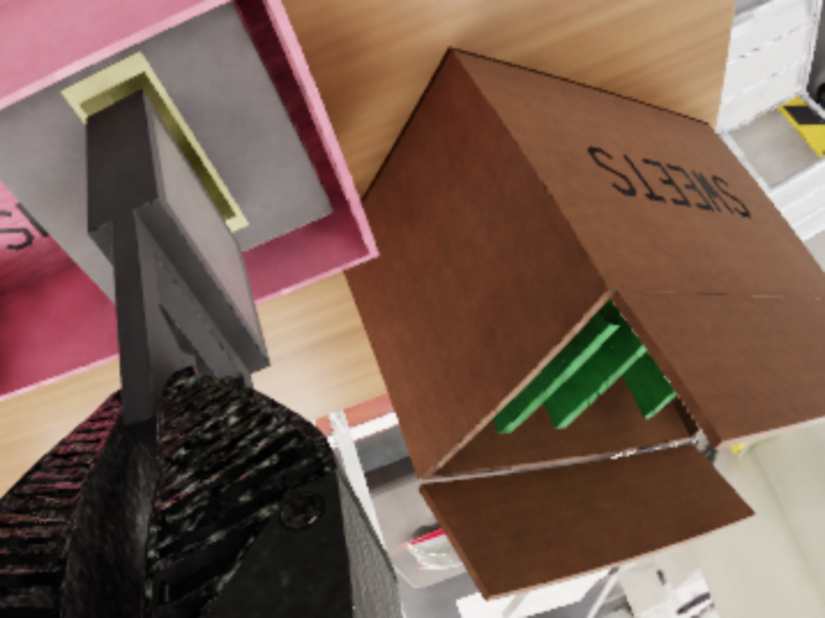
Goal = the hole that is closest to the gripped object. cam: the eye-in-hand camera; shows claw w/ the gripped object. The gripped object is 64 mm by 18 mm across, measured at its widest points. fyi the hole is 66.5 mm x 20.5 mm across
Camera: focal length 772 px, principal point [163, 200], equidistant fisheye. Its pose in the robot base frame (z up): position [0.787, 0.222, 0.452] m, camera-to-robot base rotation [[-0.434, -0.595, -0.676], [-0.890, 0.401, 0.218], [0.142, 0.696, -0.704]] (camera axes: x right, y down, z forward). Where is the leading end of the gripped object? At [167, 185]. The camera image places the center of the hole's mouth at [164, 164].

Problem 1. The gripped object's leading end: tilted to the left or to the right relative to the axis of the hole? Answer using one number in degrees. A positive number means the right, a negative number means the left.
1
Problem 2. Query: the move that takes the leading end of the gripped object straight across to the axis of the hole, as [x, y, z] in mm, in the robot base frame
[3.0, -1.3, 0.0]
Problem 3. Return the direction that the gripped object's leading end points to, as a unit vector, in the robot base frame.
[-0.16, 0.02, -0.99]
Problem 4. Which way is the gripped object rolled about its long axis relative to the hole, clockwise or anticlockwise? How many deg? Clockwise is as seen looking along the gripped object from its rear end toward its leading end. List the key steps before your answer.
Across its leading end, its midline runs from [140, 198] to [194, 172]
Matched to the hole, that would run from [140, 198] to [195, 172]
So it's rolled about 1° anticlockwise
Final answer: 1° anticlockwise
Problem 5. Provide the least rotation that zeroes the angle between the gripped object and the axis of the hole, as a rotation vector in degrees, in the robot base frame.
[-1, -9, 0]
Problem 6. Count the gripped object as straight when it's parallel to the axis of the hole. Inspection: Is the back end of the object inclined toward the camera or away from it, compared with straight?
The back end is inclined 9° toward the camera.
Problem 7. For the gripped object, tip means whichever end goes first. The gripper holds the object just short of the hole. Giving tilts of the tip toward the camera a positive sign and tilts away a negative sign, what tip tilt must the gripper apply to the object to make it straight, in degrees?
+9°
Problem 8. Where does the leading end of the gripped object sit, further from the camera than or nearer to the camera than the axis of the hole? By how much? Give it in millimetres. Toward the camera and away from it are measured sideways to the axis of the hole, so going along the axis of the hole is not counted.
3.3 mm further
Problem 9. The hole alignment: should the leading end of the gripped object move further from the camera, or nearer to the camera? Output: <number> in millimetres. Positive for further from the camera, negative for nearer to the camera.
-3.3
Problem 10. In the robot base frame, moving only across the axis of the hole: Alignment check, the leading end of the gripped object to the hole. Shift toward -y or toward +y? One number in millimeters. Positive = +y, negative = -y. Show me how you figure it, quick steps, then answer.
Move to the right ≈ 0.3 mm, along [-0.29, -0.96, 0.00]
Move further from the camera ≈ -3.3 mm, along [-0.96, 0.29, 0.00]
y: 0.3 × -0.96 + -3.3 × 0.29 = -1.2 mm
Final answer: -1.2
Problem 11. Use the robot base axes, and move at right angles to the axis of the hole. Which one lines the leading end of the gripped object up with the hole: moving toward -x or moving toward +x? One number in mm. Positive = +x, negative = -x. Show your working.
Move to the right ≈ 0.3 mm, along [-0.29, -0.96, 0.00]
Move further from the camera ≈ -3.3 mm, along [-0.96, 0.29, 0.00]
x: 0.3 × -0.29 + -3.3 × -0.96 = 3.1 mm
Final answer: 3.1
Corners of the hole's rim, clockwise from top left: [78, 103], [144, 70], [236, 216], [180, 240]
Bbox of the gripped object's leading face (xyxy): [85, 87, 239, 268]
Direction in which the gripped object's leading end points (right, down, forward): [-0.09, -0.58, 0.81]
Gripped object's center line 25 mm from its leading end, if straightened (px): [181, 248]
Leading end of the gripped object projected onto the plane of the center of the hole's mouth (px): [164, 172]
